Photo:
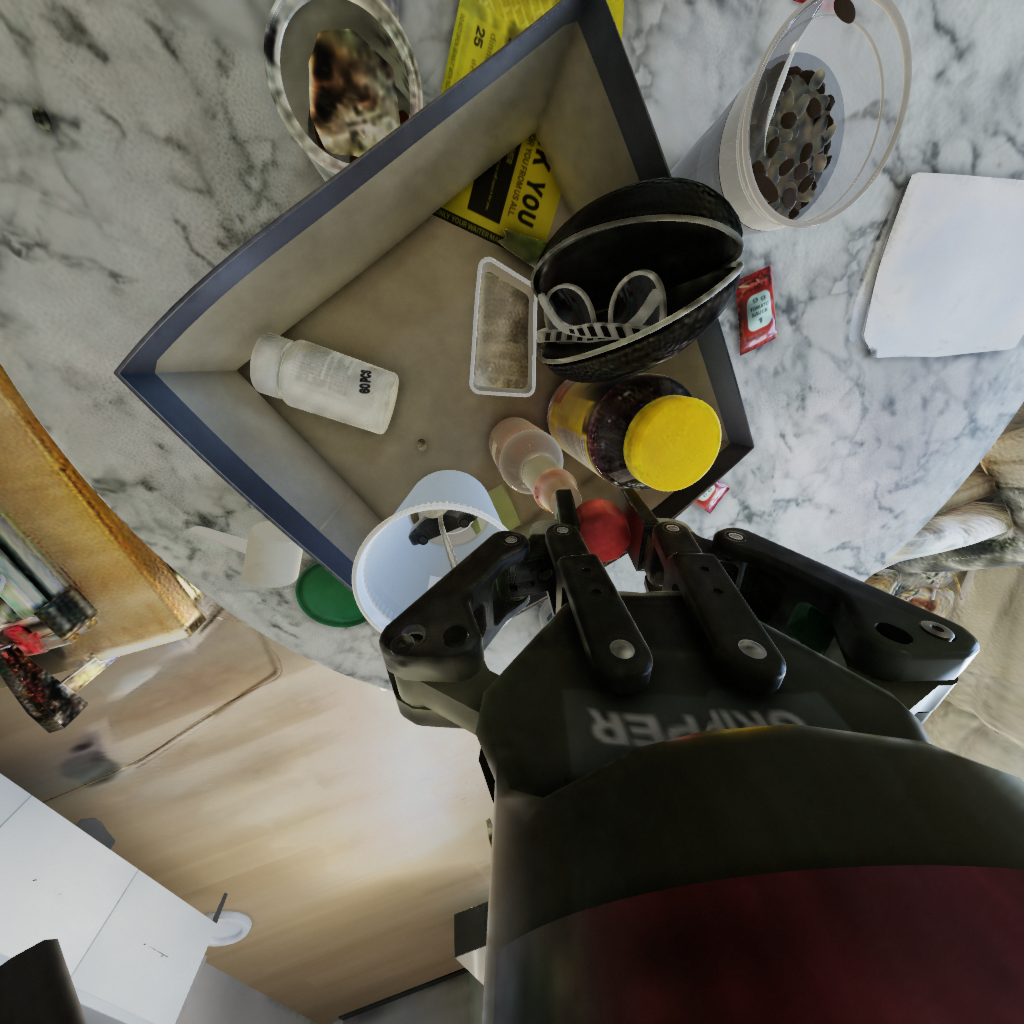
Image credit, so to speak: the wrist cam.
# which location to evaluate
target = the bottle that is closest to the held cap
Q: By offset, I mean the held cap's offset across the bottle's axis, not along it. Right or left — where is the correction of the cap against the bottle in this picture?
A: Left
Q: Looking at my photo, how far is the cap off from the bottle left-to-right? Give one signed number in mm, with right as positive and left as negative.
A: +5.1 mm
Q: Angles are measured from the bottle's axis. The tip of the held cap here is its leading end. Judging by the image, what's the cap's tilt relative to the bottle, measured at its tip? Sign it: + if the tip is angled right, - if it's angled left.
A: 10°
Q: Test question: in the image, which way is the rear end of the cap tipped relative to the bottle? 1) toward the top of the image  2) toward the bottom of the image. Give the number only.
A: 2
